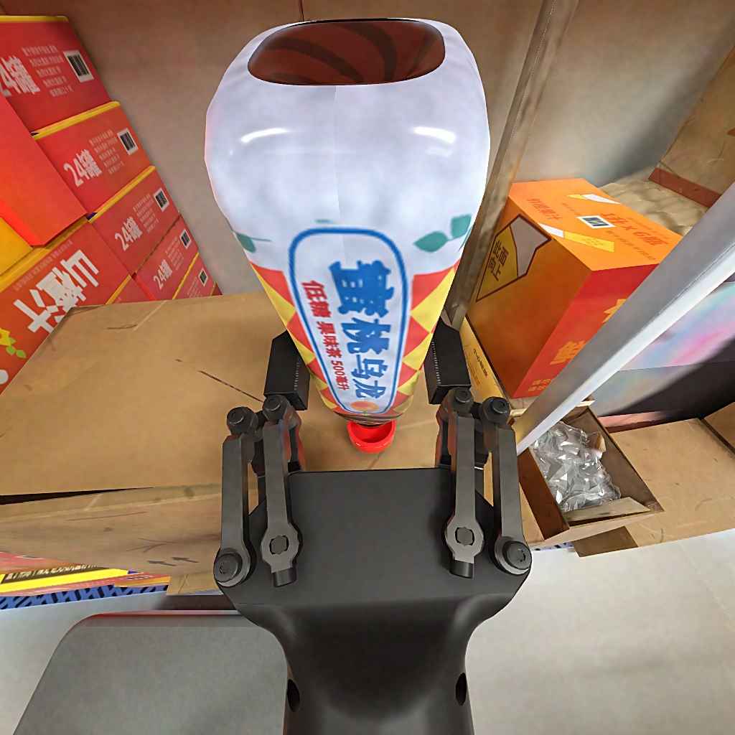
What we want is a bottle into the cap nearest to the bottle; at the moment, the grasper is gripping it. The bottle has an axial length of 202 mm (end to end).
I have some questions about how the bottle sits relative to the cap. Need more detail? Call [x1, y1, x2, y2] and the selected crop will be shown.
[270, 250, 500, 480]
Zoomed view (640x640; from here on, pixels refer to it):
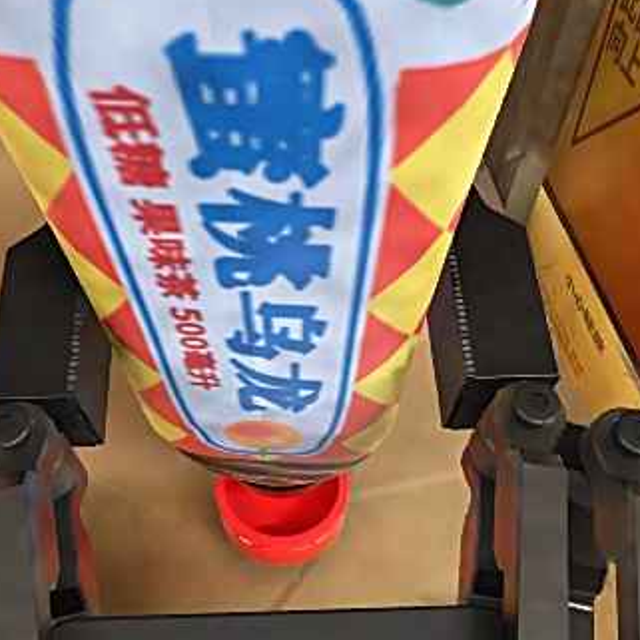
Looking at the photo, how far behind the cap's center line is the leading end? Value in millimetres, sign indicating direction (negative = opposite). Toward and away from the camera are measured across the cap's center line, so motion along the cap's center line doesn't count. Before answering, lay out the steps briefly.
Leading end at [281, 442], cap at [281, 482]
Gap along the axis ≈ 8.5 mm
Pushed straight in, it lands at [281, 456]
Its miss has a component of 25.6 px away from the viewer
Scale that way ≈ 2.96 px/mm
Offset = 25.6 / 2.96 = 8.6 mm
So: 8.6
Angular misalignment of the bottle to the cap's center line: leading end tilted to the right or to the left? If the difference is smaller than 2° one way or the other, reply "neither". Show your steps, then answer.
Leading end at [281, 442]
50 mm back along its center line: [276, 370]
If it were straight, that would be at [277, 339]
The difference has a component of 2.1 px to the left
At about 4.1 px/mm, that's 2.1 / 4.1 = 0.5 mm
Its rear end leans asin(0.5 / 50) = 1° that way, so its leading end points to the right
So: neither
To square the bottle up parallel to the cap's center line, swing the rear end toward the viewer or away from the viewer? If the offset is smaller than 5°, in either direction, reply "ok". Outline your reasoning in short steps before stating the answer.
Leading end at [281, 442]
50 mm back along its center line: [276, 370]
If it were straight, that would be at [277, 339]
The difference has a component of 29.6 px toward the viewer
At about 3.29 px/mm, that's 29.6 / 3.29 = 9.0 mm
Its rear end leans asin(9.0 / 50) = 10° that way, so its leading end points away from the viewer
So: away
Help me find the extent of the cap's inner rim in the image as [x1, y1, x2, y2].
[224, 432, 339, 536]
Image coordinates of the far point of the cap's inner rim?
[279, 431]
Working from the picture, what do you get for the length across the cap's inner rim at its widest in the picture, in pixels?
116 px
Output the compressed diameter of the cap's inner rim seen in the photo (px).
104 px
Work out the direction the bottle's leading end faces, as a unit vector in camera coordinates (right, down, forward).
[0.03, 0.47, 0.88]
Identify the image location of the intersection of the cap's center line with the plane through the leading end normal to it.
[281, 468]
